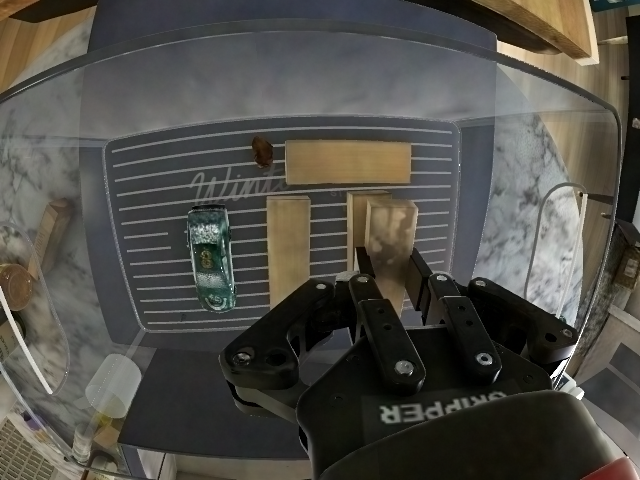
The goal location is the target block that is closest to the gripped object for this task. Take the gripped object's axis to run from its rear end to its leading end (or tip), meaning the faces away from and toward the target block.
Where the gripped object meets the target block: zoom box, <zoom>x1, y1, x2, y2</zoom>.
<zoom>290, 140, 490, 340</zoom>
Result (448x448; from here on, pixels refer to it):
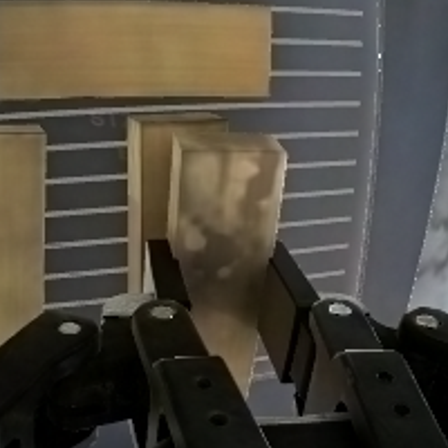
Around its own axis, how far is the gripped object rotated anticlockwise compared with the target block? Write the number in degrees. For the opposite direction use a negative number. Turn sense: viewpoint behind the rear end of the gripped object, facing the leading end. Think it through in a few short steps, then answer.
Across its leading end, its midline runs from (164, 265) to (254, 265)
Matched to the target block, that would run from (164, 266) to (254, 264)
So it's rolled about 1° clockwise
=> -1
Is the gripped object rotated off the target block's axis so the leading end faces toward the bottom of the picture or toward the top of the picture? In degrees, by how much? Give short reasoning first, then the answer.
Leading end at (209, 265)
10 mm back along its center line: (216, 284)
If it were straight, that would be at (223, 279)
The difference has a component of 5.0 px toward the bottom of the picture
At about 3.6 px/mm, that's 5.0 / 3.6 = 1.4 mm
Its rear end leans asin(1.4 / 10) = 8° that way, so its leading end points toward the top of the picture
=> 8° up
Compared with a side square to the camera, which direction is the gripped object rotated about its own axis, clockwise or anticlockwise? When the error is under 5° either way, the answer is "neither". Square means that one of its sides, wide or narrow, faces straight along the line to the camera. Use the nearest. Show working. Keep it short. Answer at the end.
Across its leading end, its midline runs from (164, 265) to (254, 265)
Square to the camera, that would run from (166, 280) to (253, 249)
So it's rolled about 23° clockwise
=> Clockwise
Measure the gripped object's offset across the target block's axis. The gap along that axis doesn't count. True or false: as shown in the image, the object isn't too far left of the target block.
True
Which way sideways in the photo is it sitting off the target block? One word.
right
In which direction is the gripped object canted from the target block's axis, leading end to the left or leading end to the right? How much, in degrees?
10° right
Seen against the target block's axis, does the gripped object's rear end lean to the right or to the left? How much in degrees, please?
10° left
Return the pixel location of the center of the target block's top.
(183, 254)
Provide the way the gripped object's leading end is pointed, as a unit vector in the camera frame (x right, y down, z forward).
[0.02, -0.43, 0.90]
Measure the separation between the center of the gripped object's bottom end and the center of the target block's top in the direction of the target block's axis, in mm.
9.3
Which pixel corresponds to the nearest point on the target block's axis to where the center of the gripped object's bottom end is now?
(194, 265)
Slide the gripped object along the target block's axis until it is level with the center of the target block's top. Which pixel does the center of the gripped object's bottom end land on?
(198, 253)
